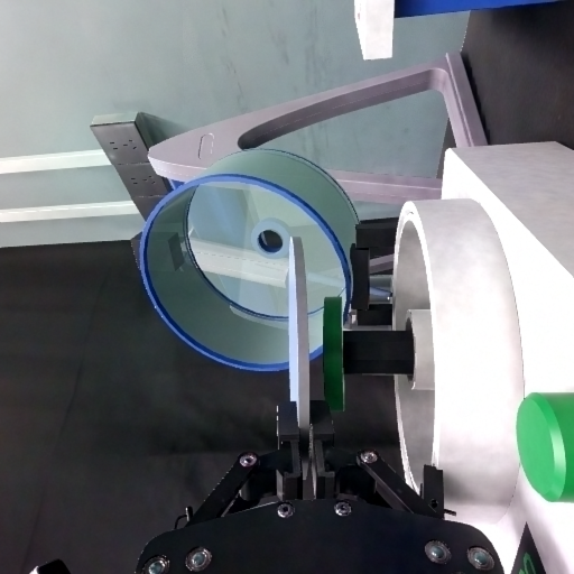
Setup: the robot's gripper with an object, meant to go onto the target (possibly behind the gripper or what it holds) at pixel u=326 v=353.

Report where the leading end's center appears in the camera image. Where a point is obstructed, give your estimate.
(300, 352)
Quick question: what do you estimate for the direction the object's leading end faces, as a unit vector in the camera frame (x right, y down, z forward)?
[1.00, -0.01, 0.02]
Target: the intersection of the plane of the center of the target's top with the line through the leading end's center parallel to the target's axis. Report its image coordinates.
(325, 352)
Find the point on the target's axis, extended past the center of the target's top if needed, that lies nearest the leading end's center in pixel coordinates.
(301, 353)
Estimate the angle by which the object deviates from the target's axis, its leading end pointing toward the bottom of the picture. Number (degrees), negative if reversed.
-1
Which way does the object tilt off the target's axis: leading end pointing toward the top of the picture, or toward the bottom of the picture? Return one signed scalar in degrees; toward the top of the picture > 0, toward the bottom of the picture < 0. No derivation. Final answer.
1
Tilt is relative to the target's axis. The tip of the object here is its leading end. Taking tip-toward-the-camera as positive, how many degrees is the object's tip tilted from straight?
-9 degrees
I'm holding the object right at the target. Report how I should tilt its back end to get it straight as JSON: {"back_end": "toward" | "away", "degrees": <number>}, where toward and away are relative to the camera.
{"back_end": "away", "degrees": 9}
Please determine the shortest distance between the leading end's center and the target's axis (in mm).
4
